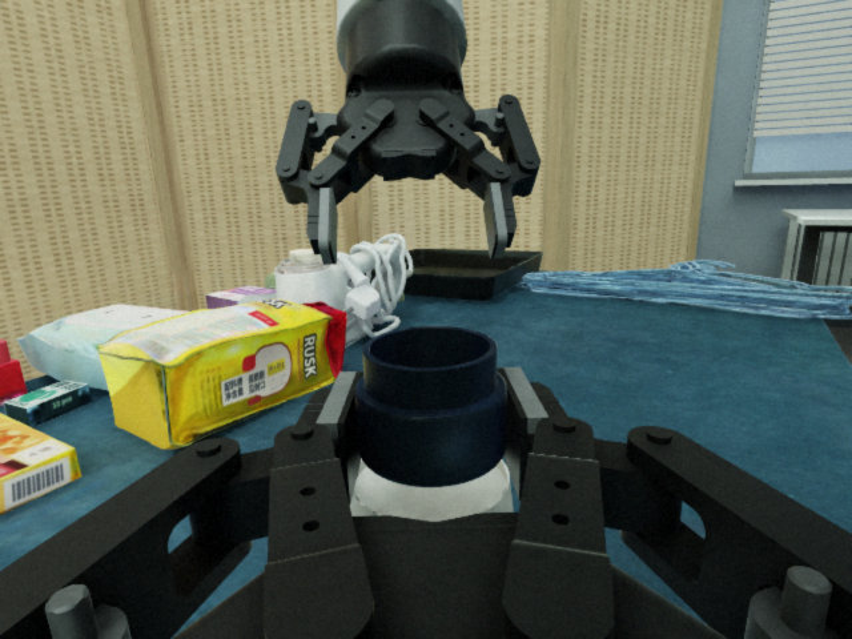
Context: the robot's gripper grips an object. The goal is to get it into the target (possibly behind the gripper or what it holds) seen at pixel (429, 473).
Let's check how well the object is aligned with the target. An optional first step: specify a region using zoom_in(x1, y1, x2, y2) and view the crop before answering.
zoom_in(220, 179, 680, 639)
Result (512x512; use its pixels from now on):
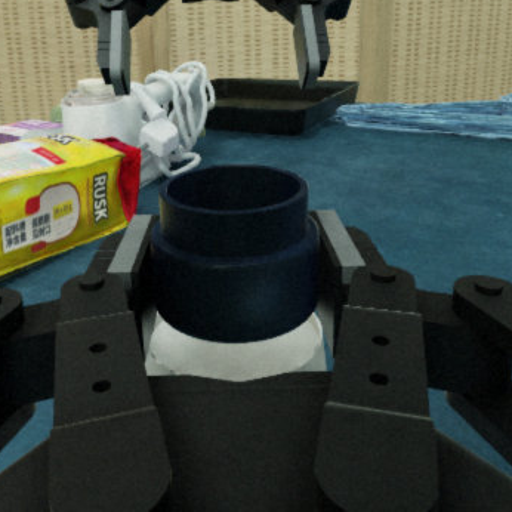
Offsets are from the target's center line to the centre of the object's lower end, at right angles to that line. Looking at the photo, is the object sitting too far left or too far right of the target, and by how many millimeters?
Too far right, 1.1 mm
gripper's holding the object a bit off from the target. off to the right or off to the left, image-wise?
to the right
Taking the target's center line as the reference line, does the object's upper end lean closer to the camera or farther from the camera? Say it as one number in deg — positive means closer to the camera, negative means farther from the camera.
1.0
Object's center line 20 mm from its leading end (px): (234, 227)
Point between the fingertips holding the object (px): (235, 253)
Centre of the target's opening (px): (233, 328)
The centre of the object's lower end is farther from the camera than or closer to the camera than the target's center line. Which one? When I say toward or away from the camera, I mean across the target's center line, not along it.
Closer
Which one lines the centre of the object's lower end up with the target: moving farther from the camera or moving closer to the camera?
Farther
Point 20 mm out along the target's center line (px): (231, 267)
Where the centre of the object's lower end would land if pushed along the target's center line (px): (238, 371)
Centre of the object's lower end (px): (236, 299)
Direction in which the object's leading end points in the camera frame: [0.03, 0.96, 0.28]
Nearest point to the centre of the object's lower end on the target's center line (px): (231, 263)
